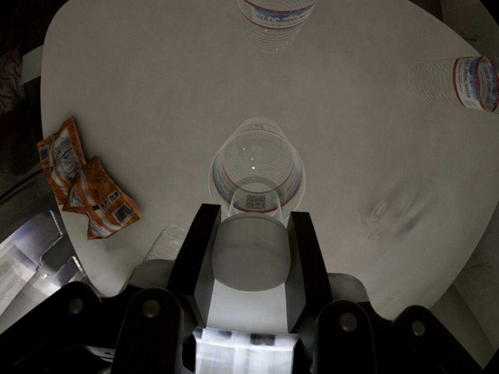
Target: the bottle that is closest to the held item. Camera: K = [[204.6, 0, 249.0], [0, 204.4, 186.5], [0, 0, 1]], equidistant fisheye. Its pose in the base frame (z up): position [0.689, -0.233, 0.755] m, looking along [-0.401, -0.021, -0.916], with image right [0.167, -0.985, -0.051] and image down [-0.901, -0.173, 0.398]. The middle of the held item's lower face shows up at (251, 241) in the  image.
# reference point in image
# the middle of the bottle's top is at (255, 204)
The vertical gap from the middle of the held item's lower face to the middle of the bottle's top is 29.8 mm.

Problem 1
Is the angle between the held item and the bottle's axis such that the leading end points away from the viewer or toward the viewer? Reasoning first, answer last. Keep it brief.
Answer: Leading end at (251, 241)
10 mm back along its center line: (250, 261)
If it were straight, that would be at (250, 259)
The difference has a component of 1.9 px away from the viewer
At about 2.06 px/mm, that's 1.9 / 2.06 = 0.9 mm
Its rear end leans asin(0.9 / 10) = 5° that way, so its leading end points toward the viewer
Answer: toward

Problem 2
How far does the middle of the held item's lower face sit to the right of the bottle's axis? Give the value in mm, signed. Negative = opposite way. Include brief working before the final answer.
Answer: Leading end at (251, 241), bottle at (255, 204)
Gap along the axis ≈ 29.8 mm
Pushed straight on, it lands at (254, 204)
Its miss has a component of 1.3 px to the left
Scale that way ≈ 1.98 px/mm
Offset = 1.3 / 1.98 = 0.7 mm
Answer: -0.7

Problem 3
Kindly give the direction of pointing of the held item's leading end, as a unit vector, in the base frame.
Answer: [0.09, 0.02, -1.00]

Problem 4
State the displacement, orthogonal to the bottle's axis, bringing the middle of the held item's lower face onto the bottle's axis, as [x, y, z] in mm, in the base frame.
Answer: [0.0, -0.7, 0.0]

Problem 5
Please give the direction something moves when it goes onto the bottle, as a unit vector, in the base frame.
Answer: [0.00, 0.00, -1.00]
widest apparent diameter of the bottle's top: 58 px
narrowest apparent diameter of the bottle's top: 51 px
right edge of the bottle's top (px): (284, 206)
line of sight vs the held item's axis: 44 degrees
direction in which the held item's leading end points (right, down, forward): [0.05, -0.48, 0.88]
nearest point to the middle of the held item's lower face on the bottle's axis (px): (253, 241)
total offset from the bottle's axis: 0.7 mm
